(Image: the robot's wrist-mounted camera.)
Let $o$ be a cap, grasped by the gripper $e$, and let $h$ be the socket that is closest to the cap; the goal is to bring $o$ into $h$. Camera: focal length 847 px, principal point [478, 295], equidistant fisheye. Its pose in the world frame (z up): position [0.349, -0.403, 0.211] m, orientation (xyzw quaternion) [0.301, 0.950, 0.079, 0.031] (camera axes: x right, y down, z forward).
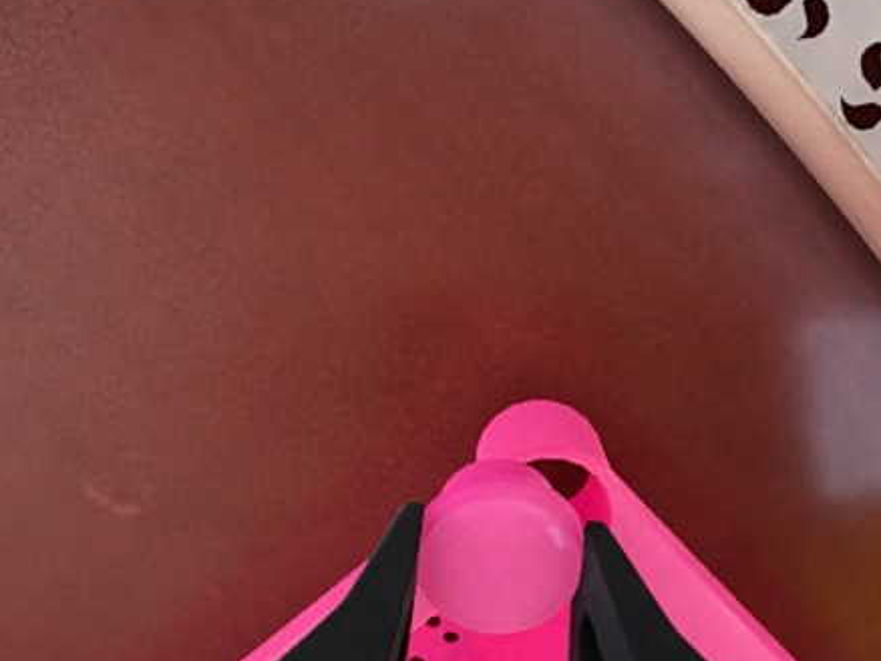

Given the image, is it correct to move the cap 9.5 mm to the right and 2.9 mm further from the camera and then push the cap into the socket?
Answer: No. Tilt the cap's back end 5° nearer to the camera, pivoting on its leading end. Then make that move, and push it straight in.
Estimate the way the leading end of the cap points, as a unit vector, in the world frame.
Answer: [-0.04, -0.08, -1.00]
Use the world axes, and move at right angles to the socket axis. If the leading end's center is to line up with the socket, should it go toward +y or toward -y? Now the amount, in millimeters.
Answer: +y, 7.2 mm
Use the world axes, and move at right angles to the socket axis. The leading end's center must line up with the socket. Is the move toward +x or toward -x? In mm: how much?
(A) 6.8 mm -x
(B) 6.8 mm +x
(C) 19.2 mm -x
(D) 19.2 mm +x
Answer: A
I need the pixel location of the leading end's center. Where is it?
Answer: [497, 511]
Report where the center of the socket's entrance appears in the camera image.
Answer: [549, 516]
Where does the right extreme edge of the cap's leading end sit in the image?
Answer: [556, 505]
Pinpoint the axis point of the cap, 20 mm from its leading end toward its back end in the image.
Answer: [499, 569]
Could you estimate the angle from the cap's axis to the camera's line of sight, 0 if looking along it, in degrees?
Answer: 29°
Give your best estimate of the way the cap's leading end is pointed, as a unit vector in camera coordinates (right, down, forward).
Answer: [0.00, -0.25, 0.97]
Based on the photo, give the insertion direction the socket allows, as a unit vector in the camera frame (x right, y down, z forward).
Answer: [0.01, -0.17, 0.99]
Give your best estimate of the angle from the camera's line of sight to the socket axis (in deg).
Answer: 25°
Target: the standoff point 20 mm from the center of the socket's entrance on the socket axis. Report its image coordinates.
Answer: [556, 566]
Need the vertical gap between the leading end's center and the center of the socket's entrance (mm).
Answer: 1.7 mm
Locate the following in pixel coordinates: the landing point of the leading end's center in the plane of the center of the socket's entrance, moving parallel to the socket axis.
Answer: [497, 507]
